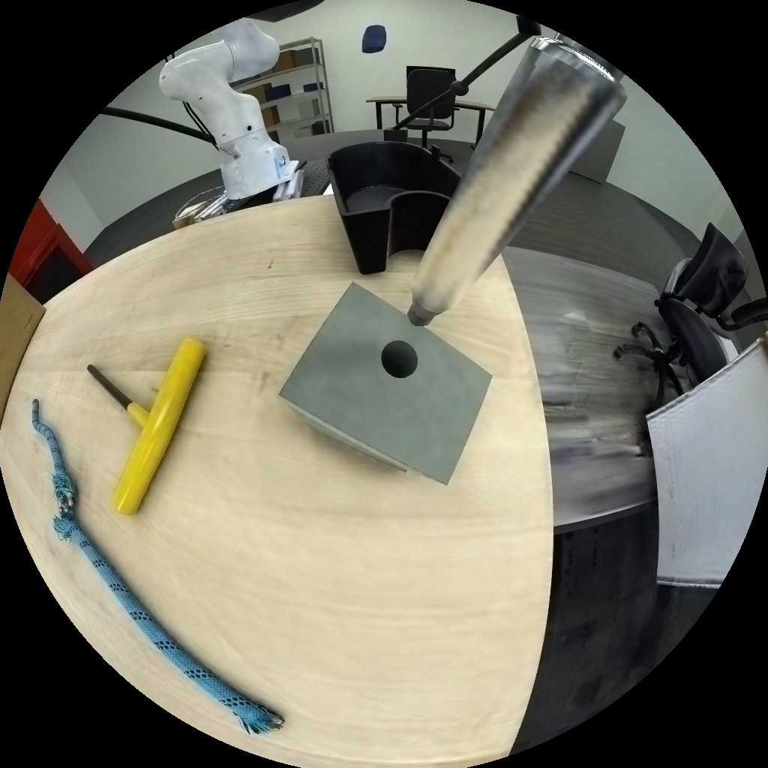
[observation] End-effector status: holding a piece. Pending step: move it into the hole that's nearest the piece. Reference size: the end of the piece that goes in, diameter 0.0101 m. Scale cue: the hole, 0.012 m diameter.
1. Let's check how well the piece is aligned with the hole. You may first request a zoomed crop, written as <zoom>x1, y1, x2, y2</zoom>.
<zoom>340, 230, 520, 410</zoom>
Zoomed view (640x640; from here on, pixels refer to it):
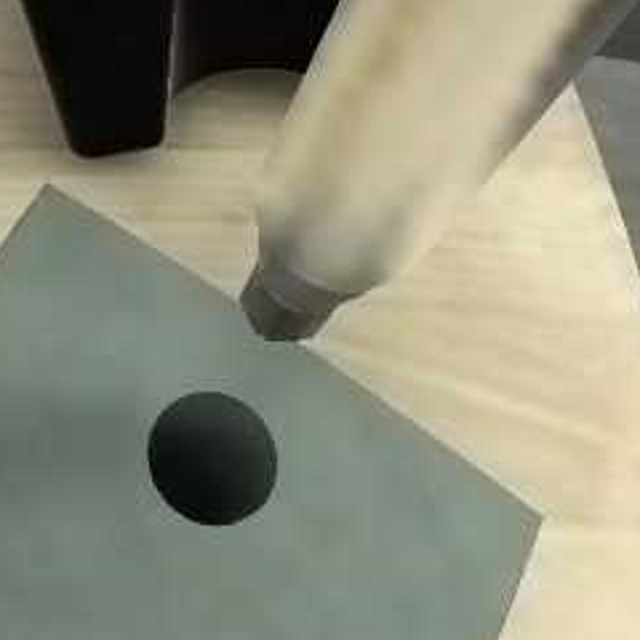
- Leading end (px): [268, 325]
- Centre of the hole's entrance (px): [214, 458]
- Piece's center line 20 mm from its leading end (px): [373, 162]
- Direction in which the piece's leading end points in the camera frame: [-0.17, 0.21, 0.96]
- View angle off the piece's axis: 30 degrees
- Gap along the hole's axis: 19 mm

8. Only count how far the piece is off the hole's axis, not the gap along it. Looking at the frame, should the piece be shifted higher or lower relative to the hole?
Lower

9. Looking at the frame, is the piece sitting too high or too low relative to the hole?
Too high

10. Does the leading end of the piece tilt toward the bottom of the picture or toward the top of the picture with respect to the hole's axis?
Down

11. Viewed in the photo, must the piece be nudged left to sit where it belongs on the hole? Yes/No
No

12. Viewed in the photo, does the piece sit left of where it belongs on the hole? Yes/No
Yes

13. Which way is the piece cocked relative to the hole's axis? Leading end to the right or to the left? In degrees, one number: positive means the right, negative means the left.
8

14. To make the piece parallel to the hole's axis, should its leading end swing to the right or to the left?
Left
